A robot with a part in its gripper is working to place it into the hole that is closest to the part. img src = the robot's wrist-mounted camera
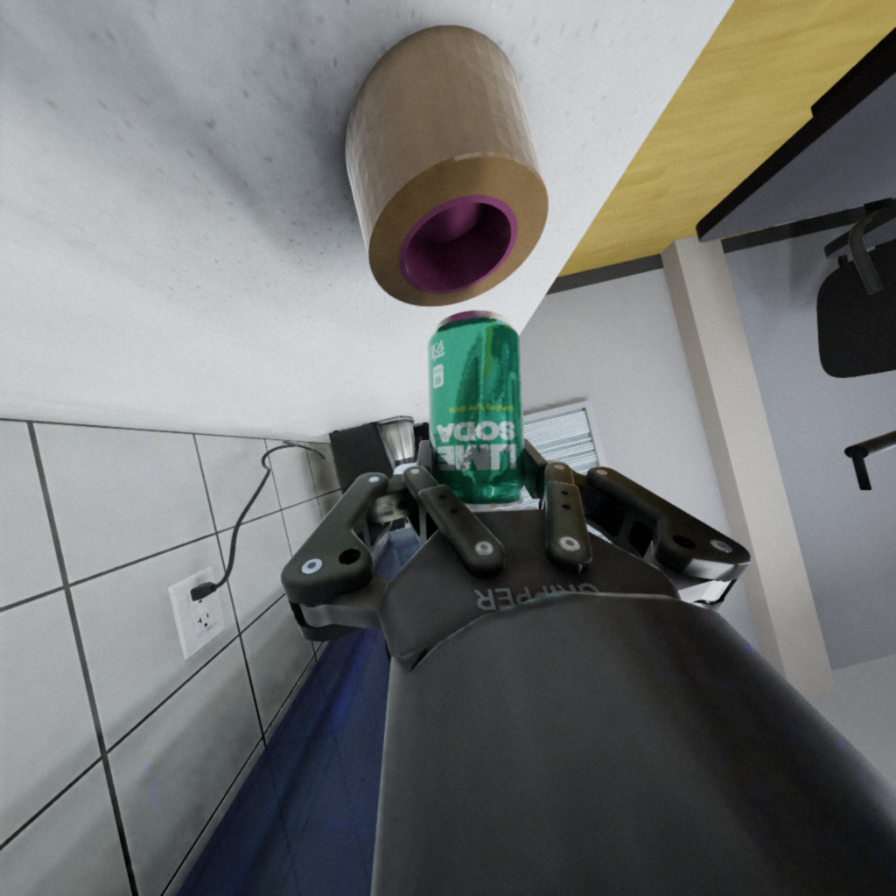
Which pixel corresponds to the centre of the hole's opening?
[457, 255]

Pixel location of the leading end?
[472, 330]

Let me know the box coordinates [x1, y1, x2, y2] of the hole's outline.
[405, 203, 510, 290]

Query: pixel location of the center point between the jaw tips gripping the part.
[472, 449]

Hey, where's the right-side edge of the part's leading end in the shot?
[510, 325]

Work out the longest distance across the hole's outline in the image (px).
114 px

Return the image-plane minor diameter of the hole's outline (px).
77 px

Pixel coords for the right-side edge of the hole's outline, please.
[511, 233]

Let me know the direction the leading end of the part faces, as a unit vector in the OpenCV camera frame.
[-0.03, -1.00, 0.04]

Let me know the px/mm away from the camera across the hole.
1.3

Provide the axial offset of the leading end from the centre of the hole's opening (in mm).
33 mm

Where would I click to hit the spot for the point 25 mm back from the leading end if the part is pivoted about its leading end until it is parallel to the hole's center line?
[481, 369]

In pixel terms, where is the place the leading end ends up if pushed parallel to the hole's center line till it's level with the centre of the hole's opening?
[459, 280]

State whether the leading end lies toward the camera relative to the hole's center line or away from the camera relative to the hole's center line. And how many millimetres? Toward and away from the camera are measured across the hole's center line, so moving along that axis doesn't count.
away, 22 mm

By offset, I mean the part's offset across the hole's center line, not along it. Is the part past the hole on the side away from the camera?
Yes

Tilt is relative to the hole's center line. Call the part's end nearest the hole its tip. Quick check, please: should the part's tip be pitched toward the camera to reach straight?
Yes
